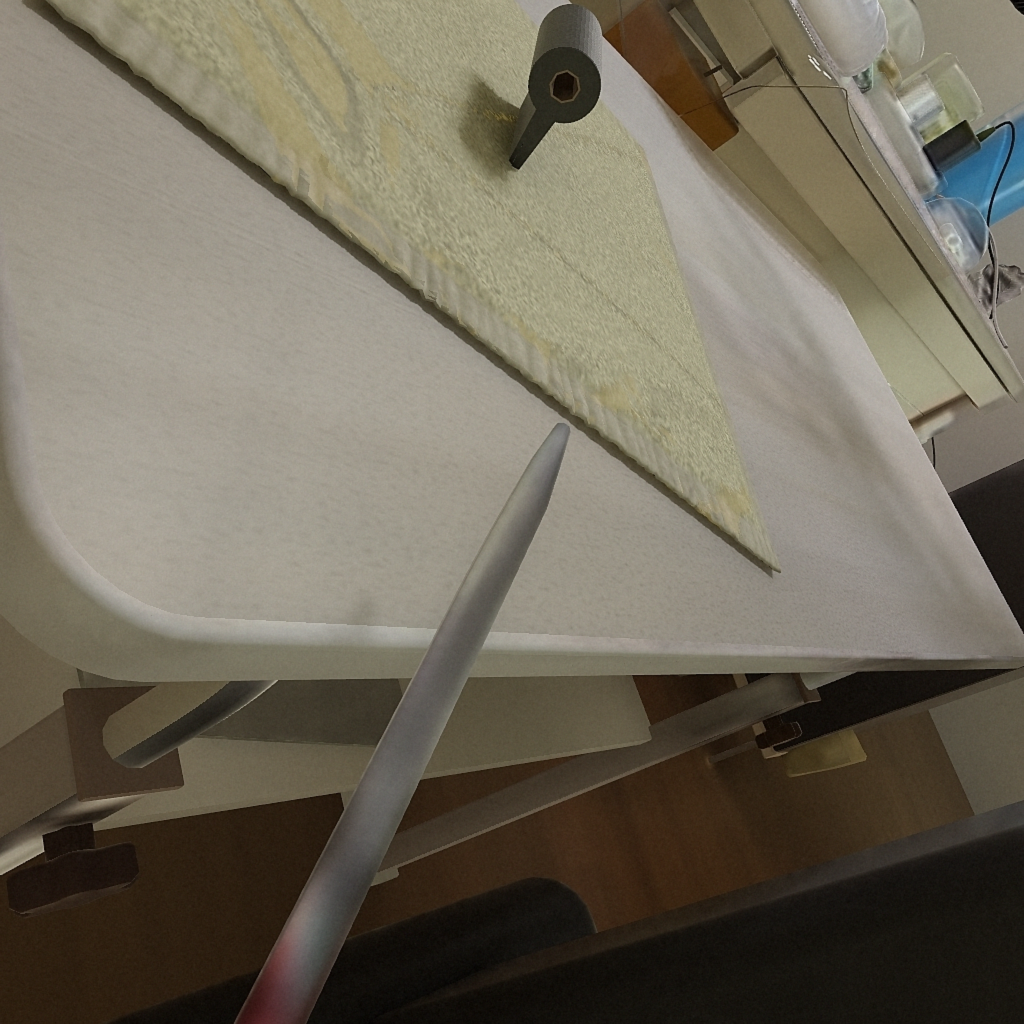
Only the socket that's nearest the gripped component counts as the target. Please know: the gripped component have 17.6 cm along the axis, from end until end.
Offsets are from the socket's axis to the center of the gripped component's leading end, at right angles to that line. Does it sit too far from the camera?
Yes.
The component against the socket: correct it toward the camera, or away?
toward the camera
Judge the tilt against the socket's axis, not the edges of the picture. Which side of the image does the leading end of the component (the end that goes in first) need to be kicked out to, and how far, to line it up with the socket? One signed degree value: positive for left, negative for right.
15.7°
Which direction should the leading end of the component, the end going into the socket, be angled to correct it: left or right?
left
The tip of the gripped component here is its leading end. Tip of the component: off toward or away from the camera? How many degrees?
Toward, 5.0°
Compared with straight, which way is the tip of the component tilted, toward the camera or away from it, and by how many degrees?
Toward the camera, 5.0°
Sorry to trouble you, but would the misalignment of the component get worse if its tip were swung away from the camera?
No
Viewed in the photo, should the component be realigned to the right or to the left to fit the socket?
Left
